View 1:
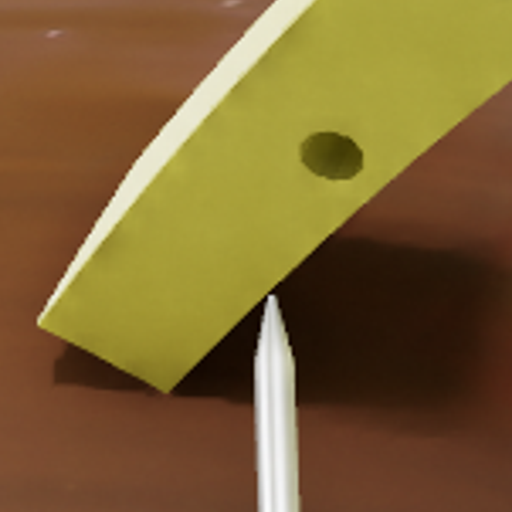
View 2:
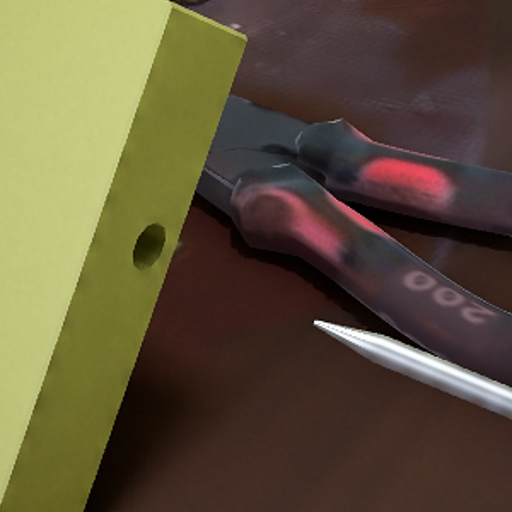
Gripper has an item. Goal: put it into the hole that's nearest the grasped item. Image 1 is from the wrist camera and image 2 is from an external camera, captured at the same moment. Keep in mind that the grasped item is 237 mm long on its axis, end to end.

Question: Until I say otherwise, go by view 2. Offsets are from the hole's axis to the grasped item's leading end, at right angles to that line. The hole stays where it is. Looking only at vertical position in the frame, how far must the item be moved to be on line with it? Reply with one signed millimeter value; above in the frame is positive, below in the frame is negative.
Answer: +0.9 mm

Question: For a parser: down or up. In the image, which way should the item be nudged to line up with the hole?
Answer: up

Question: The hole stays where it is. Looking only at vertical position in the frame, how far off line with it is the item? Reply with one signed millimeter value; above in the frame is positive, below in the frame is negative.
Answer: -0.9 mm

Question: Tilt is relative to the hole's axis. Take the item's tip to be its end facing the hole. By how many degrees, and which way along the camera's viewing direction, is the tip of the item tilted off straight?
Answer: 21° toward the camera

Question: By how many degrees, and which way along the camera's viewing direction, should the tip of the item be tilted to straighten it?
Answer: 21° away from the camera

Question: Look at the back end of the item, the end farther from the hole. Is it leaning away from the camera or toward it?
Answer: Away

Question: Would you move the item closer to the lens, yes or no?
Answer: Yes

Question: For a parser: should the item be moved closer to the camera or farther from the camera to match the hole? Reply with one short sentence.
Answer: It should be moved closer to the camera.

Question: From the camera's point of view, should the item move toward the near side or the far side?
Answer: Toward the near side.
